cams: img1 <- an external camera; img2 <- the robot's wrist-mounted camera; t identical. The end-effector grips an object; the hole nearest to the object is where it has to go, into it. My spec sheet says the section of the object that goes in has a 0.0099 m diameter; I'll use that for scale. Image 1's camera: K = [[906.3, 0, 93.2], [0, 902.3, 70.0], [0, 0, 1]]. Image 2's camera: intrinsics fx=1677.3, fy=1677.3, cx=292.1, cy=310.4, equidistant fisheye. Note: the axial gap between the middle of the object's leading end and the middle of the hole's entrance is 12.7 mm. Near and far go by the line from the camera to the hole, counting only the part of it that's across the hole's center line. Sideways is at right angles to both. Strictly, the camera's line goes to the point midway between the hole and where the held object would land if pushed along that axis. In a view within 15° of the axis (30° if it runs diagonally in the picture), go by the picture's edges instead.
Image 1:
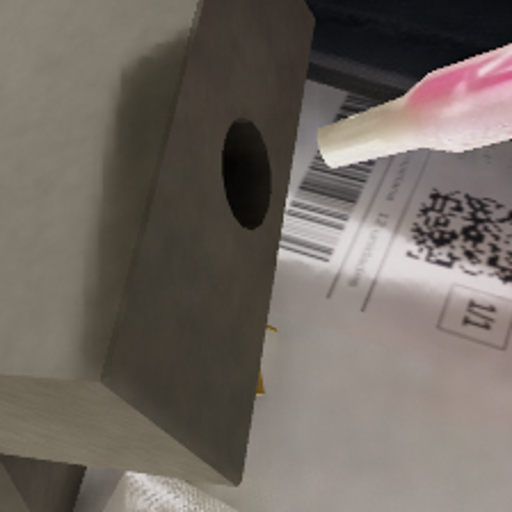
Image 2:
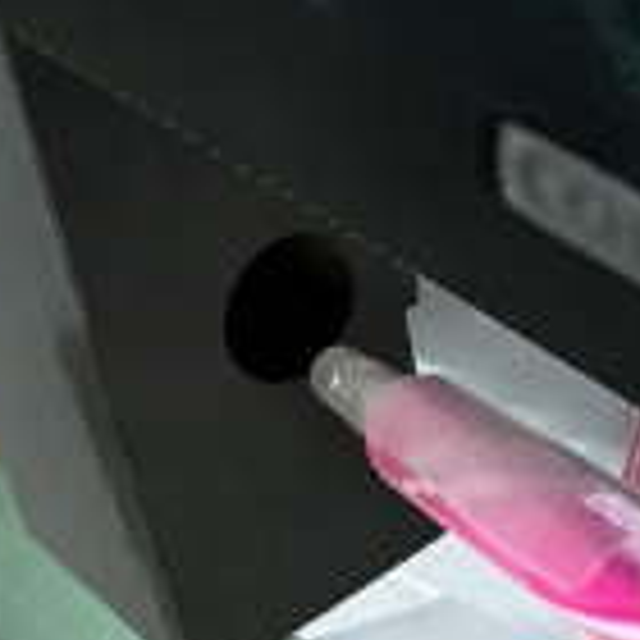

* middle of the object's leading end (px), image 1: (327, 147)
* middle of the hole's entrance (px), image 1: (247, 173)
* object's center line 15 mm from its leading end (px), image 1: (444, 112)
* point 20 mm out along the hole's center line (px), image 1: (395, 163)
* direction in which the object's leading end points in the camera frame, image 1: [-0.76, 0.33, 0.56]
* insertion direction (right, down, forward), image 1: [-0.82, 0.13, 0.56]
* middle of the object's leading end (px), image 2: (337, 373)
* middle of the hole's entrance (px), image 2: (291, 309)
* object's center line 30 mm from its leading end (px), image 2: (517, 496)
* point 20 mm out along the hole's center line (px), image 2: (425, 384)
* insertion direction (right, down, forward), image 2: [-0.58, -0.33, 0.75]
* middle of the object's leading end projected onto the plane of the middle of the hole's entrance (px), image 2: (256, 325)
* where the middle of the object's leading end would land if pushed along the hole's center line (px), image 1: (235, 155)

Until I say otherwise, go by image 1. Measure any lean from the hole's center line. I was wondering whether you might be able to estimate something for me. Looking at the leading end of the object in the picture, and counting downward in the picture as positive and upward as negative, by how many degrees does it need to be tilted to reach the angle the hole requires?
-12°

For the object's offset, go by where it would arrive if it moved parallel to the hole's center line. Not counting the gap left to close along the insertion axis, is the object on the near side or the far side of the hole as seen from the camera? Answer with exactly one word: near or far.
near

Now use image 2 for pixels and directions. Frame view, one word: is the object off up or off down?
down

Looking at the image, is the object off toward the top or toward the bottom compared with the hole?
It's off toward the bottom of the image.
